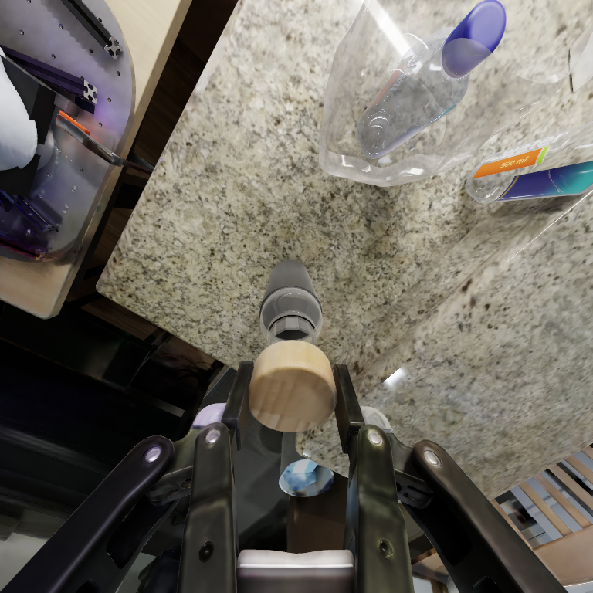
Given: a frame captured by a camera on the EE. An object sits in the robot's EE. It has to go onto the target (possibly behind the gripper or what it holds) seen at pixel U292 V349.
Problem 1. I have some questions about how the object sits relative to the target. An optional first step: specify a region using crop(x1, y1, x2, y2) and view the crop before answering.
crop(190, 240, 370, 420)
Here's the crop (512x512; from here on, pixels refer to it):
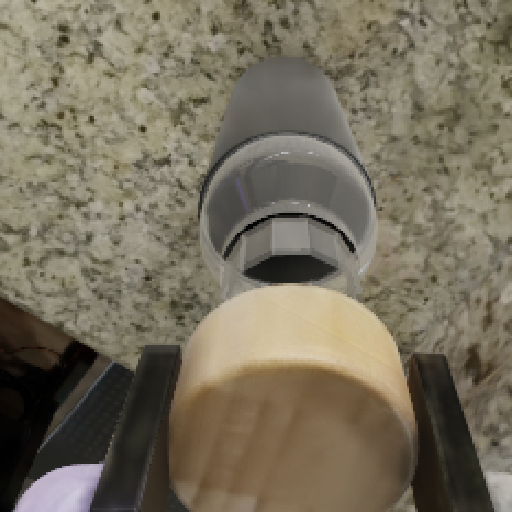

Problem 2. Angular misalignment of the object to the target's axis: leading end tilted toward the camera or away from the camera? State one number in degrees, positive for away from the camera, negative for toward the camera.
-0.8

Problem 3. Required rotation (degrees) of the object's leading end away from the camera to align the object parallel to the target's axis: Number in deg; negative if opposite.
+0.8

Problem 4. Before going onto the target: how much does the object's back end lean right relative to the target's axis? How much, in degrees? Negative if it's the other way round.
-1.4

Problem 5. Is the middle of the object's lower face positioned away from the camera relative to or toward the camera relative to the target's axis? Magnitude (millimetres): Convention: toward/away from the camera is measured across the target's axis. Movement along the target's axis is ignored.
10.4 mm toward

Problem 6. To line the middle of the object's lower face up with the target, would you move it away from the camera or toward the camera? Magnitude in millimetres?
10.4 mm away

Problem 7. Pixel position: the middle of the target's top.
(292, 311)

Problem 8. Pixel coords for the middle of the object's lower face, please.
(291, 375)

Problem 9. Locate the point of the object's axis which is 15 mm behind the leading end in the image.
(291, 428)

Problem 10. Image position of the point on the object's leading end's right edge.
(400, 371)

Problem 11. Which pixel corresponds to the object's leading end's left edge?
(181, 378)

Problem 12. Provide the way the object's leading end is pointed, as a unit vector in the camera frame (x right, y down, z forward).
[-0.02, -0.37, 0.93]

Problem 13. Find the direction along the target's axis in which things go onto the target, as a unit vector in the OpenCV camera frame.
[-0.04, -0.35, 0.94]

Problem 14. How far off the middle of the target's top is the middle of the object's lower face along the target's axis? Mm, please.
38.5 mm

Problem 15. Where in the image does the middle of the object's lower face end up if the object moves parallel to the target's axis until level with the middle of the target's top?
(288, 281)

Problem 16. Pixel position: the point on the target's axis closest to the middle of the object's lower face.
(296, 410)
